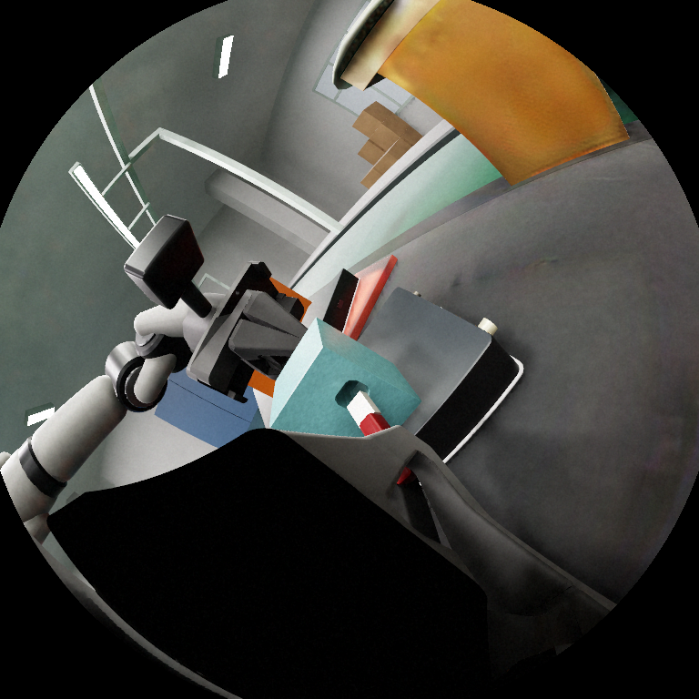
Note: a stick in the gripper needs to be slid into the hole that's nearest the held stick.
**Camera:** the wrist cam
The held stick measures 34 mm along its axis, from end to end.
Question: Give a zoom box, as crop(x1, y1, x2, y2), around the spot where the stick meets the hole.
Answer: crop(300, 360, 400, 460)
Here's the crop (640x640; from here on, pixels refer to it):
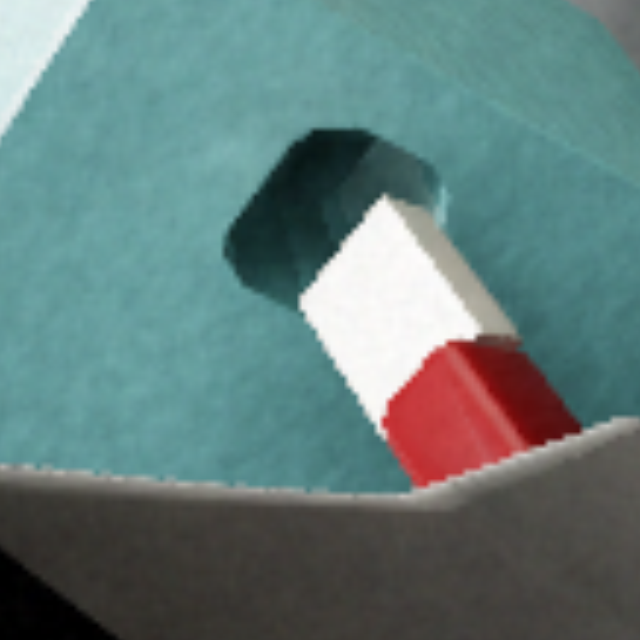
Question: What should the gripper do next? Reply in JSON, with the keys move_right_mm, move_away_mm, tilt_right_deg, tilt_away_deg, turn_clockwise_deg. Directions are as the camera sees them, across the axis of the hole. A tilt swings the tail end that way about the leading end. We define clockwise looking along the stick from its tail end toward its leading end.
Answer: {"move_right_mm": -0.7, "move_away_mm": 0.6, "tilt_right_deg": -11, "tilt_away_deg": -16, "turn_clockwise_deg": 0}
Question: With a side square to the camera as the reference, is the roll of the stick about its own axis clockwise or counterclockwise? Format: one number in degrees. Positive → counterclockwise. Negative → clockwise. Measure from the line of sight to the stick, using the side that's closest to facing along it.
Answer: +28
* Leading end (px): (361, 254)
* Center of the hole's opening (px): (336, 227)
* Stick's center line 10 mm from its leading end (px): (451, 385)
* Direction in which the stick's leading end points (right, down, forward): [-0.43, -0.53, 0.73]
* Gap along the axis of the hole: 4.2 mm
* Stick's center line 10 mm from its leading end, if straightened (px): (403, 366)
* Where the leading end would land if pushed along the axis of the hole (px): (346, 213)
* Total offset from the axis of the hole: 1.0 mm
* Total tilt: 20 degrees
